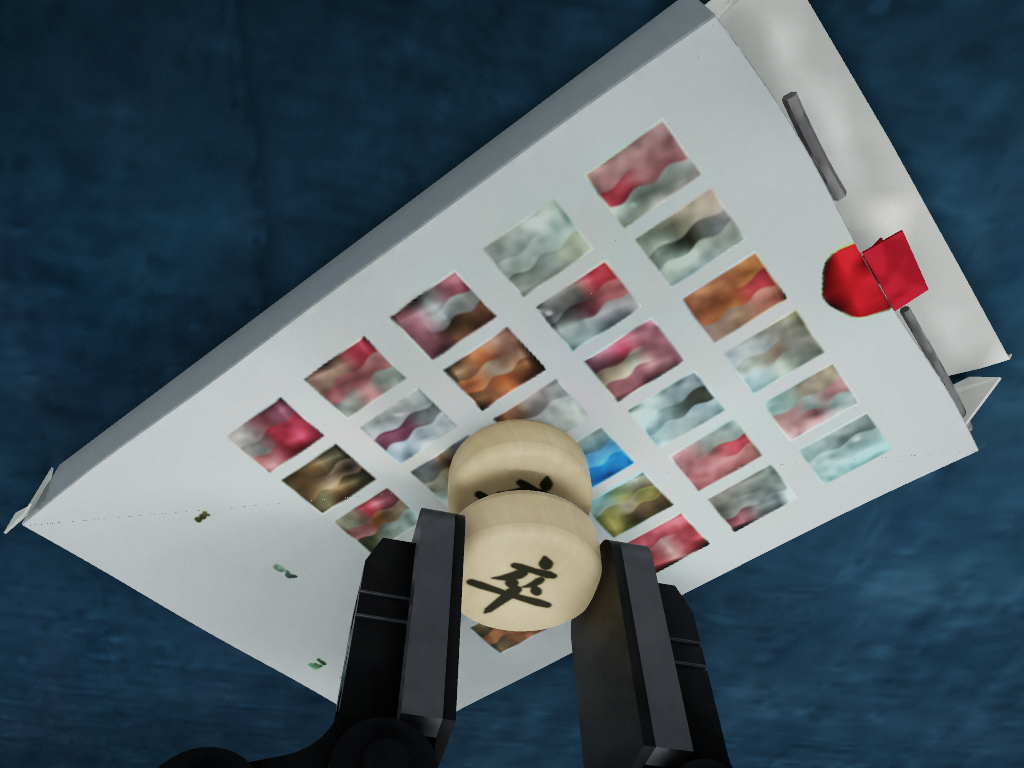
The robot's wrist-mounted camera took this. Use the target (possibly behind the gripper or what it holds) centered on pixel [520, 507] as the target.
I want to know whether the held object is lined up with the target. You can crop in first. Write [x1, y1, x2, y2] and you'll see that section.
[400, 390, 640, 630]
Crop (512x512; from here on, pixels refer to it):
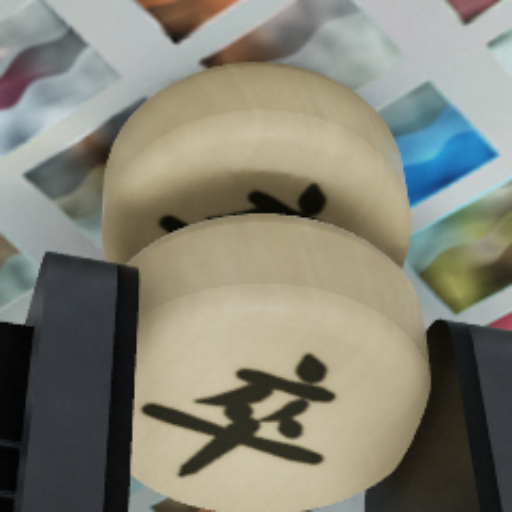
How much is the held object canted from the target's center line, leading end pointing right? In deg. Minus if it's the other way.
2
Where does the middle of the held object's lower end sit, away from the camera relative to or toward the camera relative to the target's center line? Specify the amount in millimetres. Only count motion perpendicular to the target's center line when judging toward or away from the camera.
Away, 0.5 mm
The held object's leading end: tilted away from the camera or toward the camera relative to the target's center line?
Toward
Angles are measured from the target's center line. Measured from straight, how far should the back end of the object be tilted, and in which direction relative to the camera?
5°, toward the camera
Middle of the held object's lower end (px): (259, 318)
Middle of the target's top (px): (257, 250)
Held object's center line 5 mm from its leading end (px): (260, 368)
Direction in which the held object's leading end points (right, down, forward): [-0.01, -0.62, 0.78]
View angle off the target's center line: 42°
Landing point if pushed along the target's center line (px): (255, 255)
